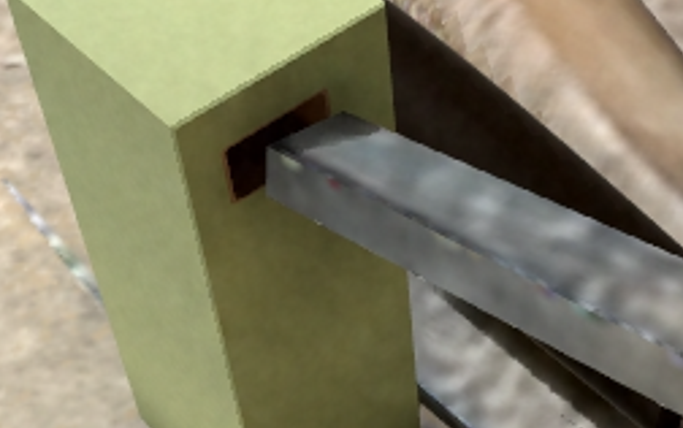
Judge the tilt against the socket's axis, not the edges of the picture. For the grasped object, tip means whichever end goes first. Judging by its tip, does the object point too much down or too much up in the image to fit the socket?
down
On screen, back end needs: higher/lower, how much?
Lower, 11°
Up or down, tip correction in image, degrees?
Up 11°
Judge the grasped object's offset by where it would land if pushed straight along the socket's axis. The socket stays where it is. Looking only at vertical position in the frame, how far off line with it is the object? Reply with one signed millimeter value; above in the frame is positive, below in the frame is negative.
+1.3 mm
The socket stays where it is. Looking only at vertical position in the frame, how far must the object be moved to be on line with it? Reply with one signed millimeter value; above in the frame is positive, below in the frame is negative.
-1.3 mm
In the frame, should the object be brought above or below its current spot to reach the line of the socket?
Below
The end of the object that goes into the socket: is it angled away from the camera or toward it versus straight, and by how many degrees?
Toward the camera, 4°
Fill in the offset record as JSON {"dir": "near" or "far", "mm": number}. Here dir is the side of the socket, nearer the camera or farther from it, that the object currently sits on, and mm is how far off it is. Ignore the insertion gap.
{"dir": "far", "mm": 1.0}
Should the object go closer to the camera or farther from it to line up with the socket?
Closer
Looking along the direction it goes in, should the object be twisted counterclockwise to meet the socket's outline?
Yes.
